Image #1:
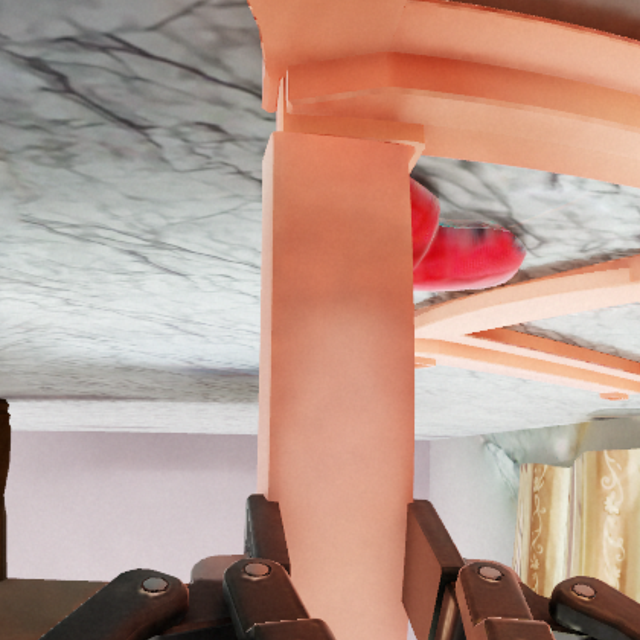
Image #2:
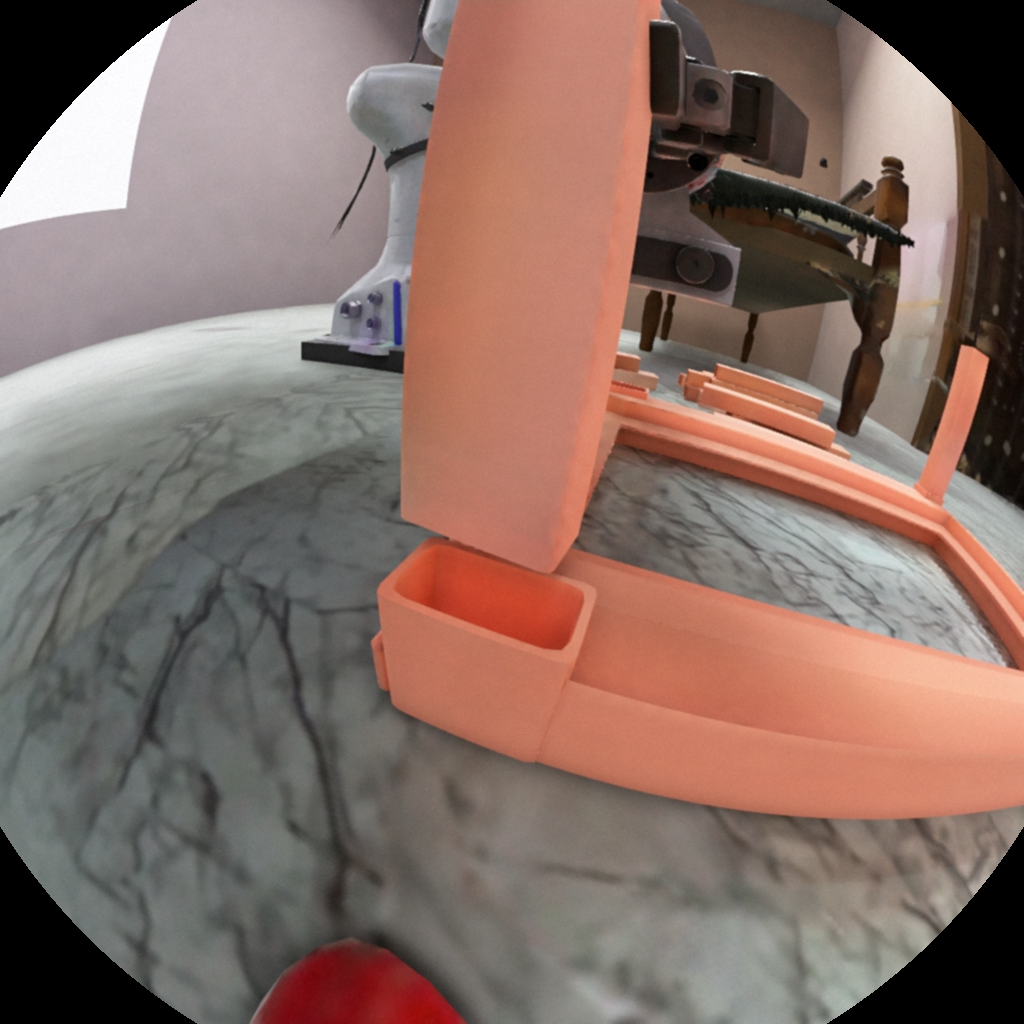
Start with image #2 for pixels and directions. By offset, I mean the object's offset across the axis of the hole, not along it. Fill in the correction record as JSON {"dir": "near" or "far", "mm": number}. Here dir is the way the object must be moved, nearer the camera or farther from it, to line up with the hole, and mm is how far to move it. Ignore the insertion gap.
{"dir": "near", "mm": 14.7}
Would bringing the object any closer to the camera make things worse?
No
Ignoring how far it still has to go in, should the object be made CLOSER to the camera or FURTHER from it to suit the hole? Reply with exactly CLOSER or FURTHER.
CLOSER
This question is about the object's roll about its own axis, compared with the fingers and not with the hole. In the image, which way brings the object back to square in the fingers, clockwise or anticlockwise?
anticlockwise
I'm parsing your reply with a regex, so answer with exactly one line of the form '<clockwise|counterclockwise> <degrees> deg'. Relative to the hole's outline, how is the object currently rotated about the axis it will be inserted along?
clockwise 5 deg
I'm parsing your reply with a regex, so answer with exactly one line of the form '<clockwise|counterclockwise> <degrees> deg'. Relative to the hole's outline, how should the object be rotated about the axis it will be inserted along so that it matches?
counterclockwise 5 deg
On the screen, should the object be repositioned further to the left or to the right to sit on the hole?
It should be repositioned further to the right.
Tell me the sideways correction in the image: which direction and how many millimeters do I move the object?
Right, 1.6 mm
